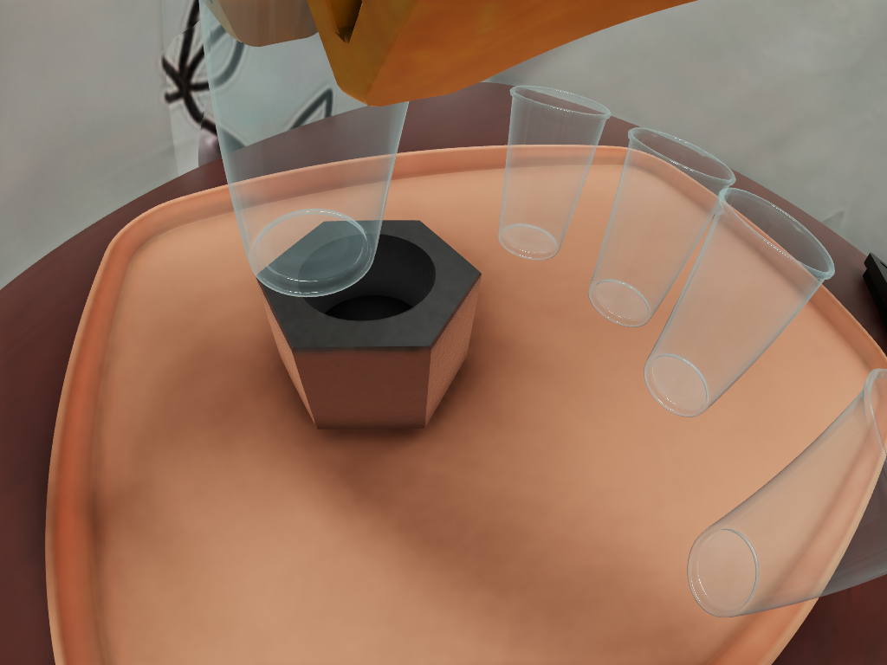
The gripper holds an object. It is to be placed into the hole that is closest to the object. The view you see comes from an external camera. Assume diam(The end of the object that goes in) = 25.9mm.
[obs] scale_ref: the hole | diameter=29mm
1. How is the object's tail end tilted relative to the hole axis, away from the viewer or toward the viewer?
toward

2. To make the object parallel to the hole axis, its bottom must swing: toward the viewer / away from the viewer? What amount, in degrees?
8° toward

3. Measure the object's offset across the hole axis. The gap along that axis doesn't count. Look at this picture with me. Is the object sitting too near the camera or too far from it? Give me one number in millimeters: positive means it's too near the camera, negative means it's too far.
+4.8 mm

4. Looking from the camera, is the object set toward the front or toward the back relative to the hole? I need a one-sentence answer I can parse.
It is set toward the front.

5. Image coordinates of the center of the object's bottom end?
[311, 248]

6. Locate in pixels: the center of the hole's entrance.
[366, 271]

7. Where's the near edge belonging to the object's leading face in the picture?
[313, 297]

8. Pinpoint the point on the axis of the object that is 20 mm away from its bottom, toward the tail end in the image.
[309, 151]

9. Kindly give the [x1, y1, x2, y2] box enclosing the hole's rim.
[297, 233, 435, 320]

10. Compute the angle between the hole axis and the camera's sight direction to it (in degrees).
52

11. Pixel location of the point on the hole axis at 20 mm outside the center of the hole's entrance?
[362, 184]

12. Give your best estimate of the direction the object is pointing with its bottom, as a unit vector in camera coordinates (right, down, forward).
[-0.20, 0.59, 0.78]

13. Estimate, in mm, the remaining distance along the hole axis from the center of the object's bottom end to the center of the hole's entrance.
10.5 mm

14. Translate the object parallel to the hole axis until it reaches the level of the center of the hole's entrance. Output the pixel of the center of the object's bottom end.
[318, 292]

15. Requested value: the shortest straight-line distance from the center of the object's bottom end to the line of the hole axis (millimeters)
11.2
